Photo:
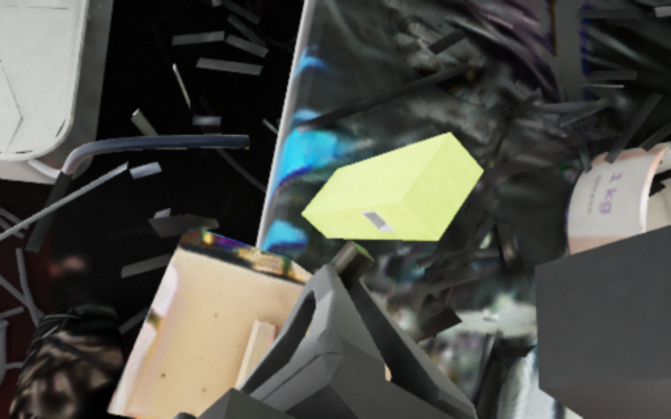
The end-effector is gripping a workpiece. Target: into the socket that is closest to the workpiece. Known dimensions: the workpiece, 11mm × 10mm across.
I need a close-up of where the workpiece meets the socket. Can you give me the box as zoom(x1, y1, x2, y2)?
zoom(290, 180, 430, 320)
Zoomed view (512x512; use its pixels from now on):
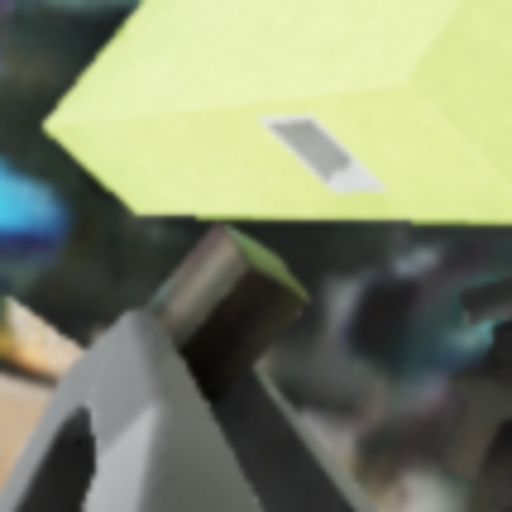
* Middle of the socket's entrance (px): (321, 154)
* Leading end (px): (264, 258)
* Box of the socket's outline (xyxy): [266, 119, 379, 186]
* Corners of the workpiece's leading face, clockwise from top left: (216, 218), (277, 255), (312, 300), (250, 263)
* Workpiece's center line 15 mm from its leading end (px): (185, 353)
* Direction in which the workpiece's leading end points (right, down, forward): [0.62, -0.77, -0.16]
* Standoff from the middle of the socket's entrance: 16.2 mm
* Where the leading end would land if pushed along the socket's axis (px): (339, 155)
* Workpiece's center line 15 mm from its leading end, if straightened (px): (191, 360)
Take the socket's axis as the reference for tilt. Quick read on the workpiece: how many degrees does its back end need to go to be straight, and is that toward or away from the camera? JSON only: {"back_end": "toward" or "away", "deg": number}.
{"back_end": "toward", "deg": 27.2}
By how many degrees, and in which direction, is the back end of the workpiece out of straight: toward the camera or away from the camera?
27.2°, away from the camera
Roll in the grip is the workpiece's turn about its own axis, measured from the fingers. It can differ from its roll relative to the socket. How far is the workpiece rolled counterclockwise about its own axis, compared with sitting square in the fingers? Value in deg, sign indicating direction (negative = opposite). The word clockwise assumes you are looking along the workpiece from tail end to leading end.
-14.2
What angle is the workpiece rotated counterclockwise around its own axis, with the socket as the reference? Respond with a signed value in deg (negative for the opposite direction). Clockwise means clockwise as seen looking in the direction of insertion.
-16.9
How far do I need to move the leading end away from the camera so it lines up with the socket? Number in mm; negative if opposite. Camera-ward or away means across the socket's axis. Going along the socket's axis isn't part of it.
3.3
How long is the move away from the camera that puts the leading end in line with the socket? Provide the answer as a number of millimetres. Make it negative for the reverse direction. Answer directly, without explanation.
3.3
